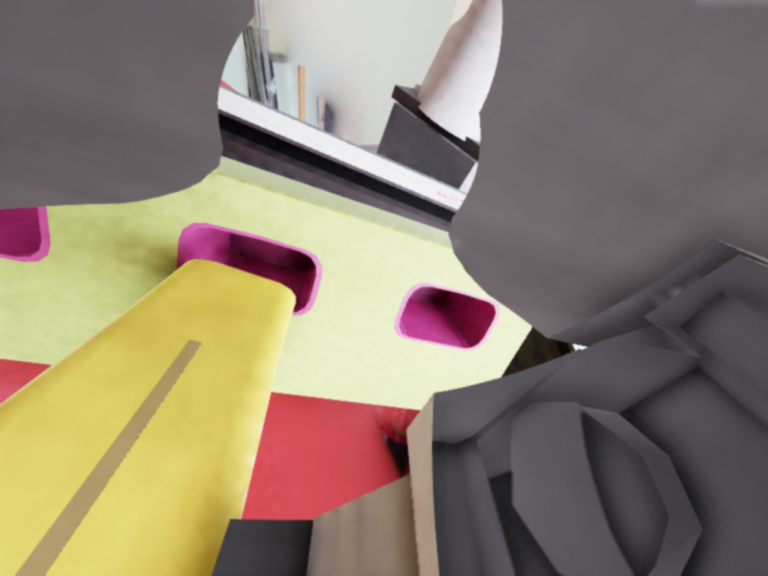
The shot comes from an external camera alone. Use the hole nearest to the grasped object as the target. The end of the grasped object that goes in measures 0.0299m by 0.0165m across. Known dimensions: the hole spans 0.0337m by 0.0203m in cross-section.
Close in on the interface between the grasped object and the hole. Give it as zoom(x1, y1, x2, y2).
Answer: zoom(0, 136, 440, 576)
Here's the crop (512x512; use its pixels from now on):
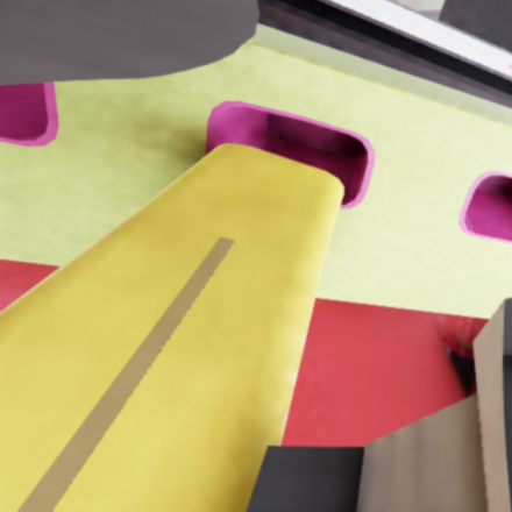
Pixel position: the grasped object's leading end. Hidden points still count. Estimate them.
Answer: [286, 175]
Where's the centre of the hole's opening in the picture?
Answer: [294, 159]
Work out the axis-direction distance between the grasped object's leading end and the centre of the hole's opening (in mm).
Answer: 4 mm
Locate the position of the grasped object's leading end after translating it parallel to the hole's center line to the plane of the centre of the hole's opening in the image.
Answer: [291, 169]
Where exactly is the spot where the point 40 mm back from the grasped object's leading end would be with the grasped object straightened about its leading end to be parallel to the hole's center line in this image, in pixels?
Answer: [186, 315]
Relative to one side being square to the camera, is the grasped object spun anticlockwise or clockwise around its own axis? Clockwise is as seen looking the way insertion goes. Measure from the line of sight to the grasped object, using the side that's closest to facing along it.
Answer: Anticlockwise
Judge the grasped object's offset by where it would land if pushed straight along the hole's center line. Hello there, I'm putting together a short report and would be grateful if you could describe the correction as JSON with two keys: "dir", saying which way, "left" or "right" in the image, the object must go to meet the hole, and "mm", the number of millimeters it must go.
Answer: {"dir": "right", "mm": 1}
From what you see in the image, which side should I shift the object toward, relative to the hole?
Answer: The right
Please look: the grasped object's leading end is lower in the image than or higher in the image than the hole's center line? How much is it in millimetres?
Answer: Lower, 2 mm
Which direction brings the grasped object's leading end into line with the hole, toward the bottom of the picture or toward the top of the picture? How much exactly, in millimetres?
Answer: Up, 2 mm
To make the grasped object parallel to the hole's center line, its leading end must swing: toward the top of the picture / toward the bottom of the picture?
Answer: Down
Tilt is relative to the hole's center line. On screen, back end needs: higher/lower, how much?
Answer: Higher, 10°
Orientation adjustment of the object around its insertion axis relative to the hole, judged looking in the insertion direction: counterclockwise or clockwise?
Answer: counterclockwise
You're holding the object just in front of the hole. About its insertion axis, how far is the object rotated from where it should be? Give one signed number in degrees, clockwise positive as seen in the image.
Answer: +6°
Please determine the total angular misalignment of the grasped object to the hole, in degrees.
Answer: 12°
